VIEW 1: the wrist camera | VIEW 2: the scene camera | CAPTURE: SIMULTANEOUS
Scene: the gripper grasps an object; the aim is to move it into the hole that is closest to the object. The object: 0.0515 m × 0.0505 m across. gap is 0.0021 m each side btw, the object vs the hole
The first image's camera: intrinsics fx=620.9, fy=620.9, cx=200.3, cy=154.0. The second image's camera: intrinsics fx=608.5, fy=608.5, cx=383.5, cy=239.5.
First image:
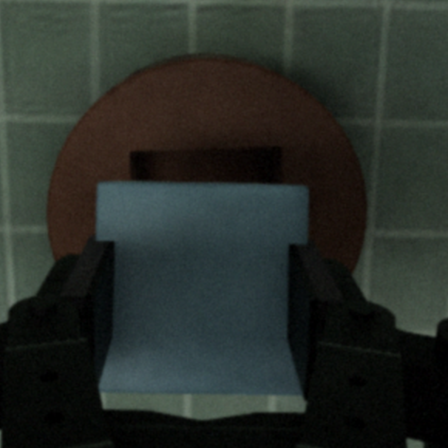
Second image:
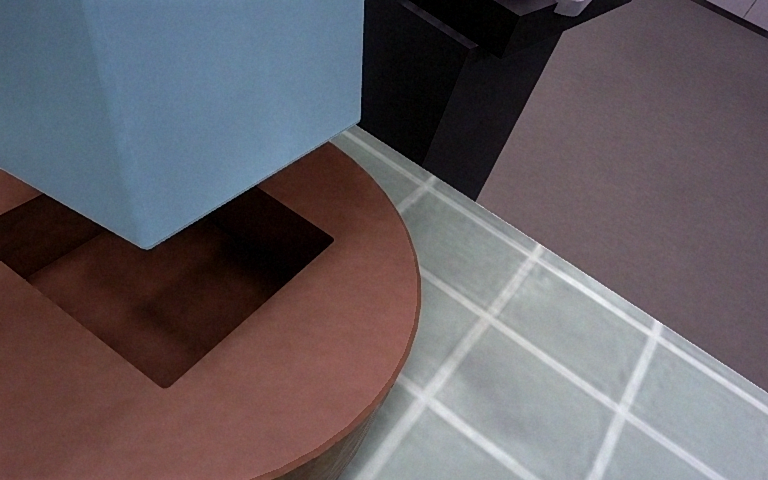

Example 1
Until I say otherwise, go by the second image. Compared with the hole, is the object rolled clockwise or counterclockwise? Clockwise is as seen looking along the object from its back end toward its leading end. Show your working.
Across its leading end, its midline runs from [37, 192] to [265, 88]
Matched to the hole, that would run from [43, 195] to [260, 86]
So it's rolled about 3° clockwise
Answer: clockwise
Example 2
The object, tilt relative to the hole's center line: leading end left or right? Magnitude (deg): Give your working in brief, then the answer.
Leading end at [169, 132]
20 mm back along its center line: [149, 22]
If it were straight, that would be at [173, 32]
The difference has a component of 24.5 px left
At about 6.63 px/mm, that's 24.5 / 6.63 = 3.7 mm
Its back end leans asin(3.7 / 20) = 11° that way, so its leading end points right
Answer: 11° right
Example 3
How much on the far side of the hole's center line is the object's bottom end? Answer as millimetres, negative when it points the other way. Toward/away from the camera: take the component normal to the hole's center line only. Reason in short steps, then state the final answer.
The second image: leading end at [169, 132], hole at [169, 236]
The first image: leading end at [199, 260], hole at [207, 220]
Let g be the gap along the axis, d the offset away from the second image's camera, and s the offset to the right in the second image
s ≈ -0.8 mm
In the second image it looks 19.1 mm out along the axis: 0.69 g + 0.73 d = 19.1
In the first image it looks 12.6 mm out along the axis: 0.32 g - 0.61 d + 0.73 s = 12.6
Solving: g = 32.5 mm, d = -4.6 mm
Answer: -4.6
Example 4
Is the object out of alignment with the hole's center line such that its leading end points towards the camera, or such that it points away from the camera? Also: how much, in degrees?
10° towards
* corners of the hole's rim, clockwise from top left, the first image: [129, 151], [282, 146], [282, 285], [136, 291]
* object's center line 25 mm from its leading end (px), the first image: [200, 272]
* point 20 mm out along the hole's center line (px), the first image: [209, 239]
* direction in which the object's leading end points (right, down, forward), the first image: [-0.01, 0.04, 1.00]
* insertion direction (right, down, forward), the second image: [-0.27, 0.68, 0.68]
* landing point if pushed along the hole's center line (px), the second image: [164, 251]
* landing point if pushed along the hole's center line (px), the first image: [197, 227]
